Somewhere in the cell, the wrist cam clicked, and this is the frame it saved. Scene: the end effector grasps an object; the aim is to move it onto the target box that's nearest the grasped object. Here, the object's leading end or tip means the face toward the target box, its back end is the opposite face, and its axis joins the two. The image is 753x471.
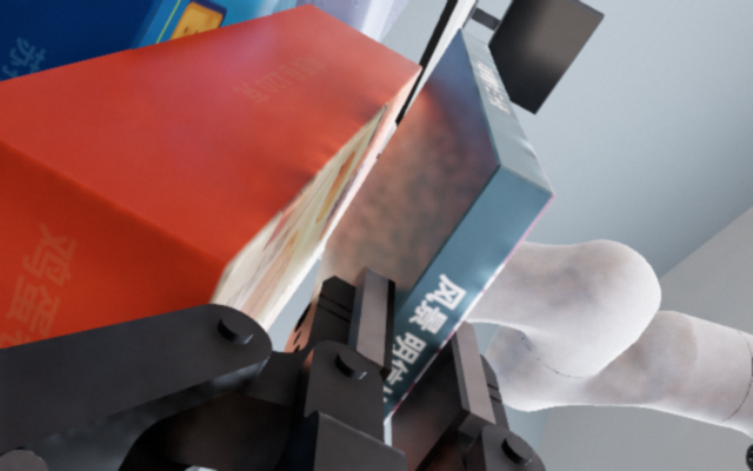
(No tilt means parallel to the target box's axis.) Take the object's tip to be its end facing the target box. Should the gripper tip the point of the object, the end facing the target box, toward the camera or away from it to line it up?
Away from it
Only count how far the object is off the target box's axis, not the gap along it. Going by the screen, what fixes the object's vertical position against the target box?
Bring it lower
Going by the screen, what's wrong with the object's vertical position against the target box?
It's high
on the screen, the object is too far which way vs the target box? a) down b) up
b
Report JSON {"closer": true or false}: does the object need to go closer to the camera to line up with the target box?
{"closer": false}
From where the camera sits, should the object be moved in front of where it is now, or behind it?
behind
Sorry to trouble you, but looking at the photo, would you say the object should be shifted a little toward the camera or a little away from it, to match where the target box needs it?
away
